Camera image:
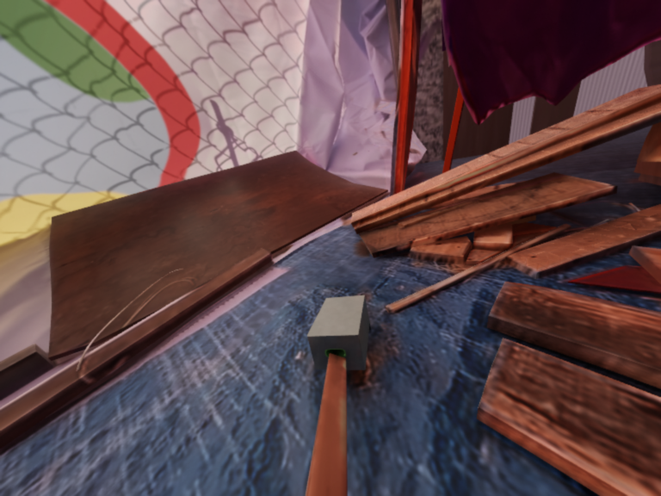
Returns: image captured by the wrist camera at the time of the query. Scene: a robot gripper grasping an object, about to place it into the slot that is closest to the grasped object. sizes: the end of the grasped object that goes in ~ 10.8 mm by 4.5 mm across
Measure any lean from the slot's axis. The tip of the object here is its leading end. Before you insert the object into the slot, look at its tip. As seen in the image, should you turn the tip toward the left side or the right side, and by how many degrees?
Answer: The right side, 4.6 degrees

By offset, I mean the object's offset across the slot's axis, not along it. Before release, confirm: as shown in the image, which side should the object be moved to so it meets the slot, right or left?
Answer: Left

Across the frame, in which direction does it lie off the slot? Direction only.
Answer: right

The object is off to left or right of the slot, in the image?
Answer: Right

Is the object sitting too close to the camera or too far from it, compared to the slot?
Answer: Too close

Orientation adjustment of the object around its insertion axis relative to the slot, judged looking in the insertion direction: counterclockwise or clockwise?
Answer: counterclockwise

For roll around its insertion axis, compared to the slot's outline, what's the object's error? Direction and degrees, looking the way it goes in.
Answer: Clockwise 25.3°

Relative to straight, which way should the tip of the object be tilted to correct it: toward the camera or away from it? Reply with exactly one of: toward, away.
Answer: toward

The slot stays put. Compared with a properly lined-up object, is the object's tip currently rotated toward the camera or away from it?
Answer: The tip is rotated 15.4° away from the camera.

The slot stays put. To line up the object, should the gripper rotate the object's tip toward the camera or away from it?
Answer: Rotate the tip 15.4° toward the camera.
